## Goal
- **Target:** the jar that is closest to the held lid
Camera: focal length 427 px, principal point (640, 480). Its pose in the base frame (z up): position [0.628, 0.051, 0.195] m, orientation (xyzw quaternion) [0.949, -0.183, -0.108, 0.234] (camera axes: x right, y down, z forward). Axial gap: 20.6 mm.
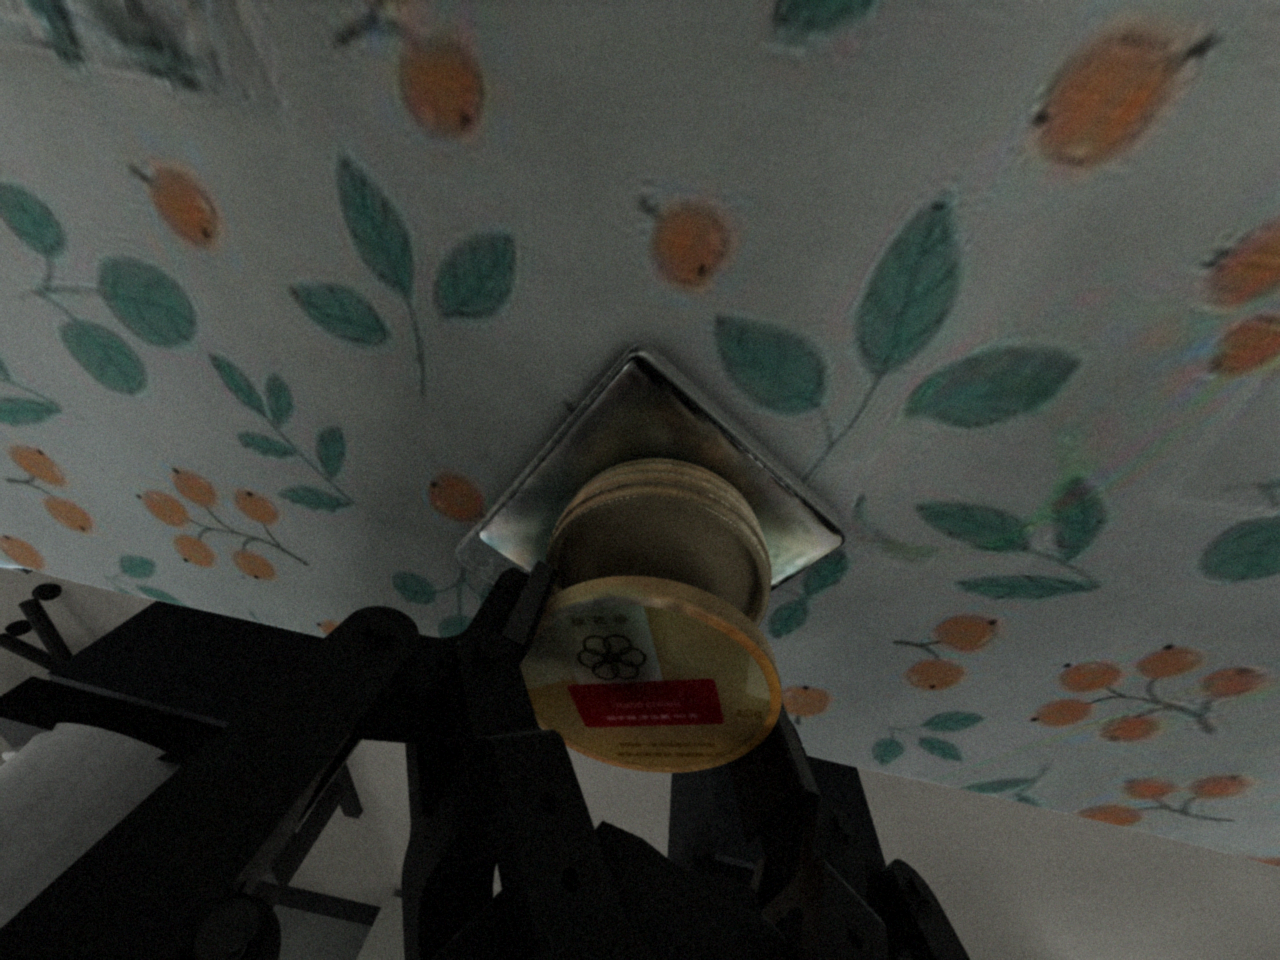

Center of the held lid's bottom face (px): (644, 674)
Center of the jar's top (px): (654, 592)
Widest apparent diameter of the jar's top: 227 px
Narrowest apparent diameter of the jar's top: 170 px
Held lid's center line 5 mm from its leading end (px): (642, 690)
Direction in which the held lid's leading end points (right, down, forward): [0.12, -0.47, 0.87]
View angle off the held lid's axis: 53 degrees
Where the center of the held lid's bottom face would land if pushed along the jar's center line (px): (651, 620)

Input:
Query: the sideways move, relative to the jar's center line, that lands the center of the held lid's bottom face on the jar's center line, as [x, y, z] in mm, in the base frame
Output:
[5.6, 11.2, 0.0]

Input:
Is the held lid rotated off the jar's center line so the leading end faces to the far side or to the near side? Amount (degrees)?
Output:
Far side, 1 degree

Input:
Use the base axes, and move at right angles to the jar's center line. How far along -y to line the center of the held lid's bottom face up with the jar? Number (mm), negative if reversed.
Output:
-11.2

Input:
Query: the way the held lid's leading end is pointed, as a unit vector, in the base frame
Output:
[0.00, -0.01, -1.00]

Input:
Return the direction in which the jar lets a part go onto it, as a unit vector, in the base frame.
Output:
[0.00, 0.00, -1.00]

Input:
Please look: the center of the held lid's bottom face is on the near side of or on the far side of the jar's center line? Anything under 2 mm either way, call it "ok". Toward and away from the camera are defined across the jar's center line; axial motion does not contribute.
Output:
Far side
